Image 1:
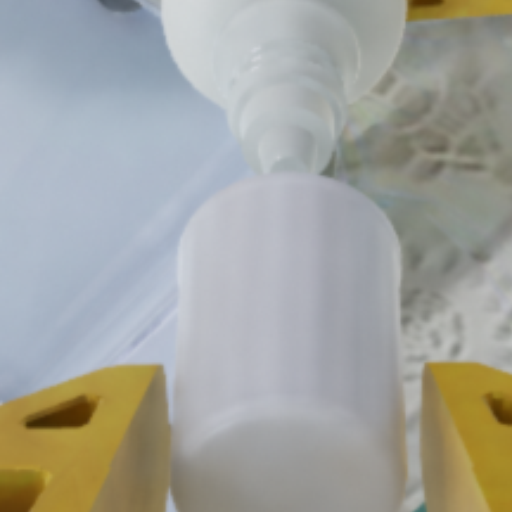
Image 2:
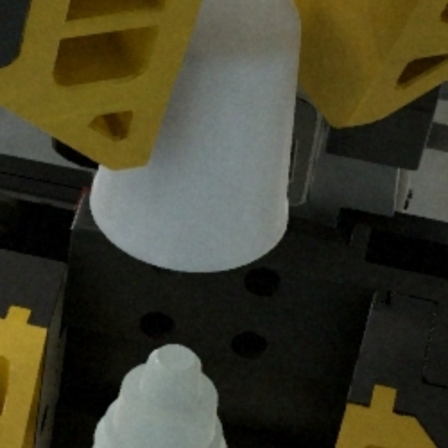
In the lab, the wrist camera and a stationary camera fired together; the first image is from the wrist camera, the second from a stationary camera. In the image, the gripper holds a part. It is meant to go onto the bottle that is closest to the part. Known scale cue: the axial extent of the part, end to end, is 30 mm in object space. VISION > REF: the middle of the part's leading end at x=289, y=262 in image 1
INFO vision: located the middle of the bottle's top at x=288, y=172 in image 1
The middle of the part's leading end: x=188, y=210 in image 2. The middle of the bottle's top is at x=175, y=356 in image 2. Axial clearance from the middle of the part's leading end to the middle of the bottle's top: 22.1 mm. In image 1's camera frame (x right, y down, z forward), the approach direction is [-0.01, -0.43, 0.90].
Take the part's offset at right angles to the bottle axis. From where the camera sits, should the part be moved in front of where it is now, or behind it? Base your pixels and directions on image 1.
behind
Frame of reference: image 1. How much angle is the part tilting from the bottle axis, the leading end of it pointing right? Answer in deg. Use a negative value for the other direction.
+0.4
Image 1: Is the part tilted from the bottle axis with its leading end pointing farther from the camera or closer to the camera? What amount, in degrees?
closer, 0.1°
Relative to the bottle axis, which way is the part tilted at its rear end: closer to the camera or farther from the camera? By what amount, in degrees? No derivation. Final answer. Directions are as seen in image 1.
farther, 0.1°
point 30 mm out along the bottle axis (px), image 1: x=289, y=332
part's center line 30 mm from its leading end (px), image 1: x=287, y=494
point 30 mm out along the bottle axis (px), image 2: x=203, y=174
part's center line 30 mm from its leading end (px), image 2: x=216, y=10
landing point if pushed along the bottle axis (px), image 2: x=168, y=342
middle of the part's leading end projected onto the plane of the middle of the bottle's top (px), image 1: x=288, y=154
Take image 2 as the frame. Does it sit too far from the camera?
Yes.
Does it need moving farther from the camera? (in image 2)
No.
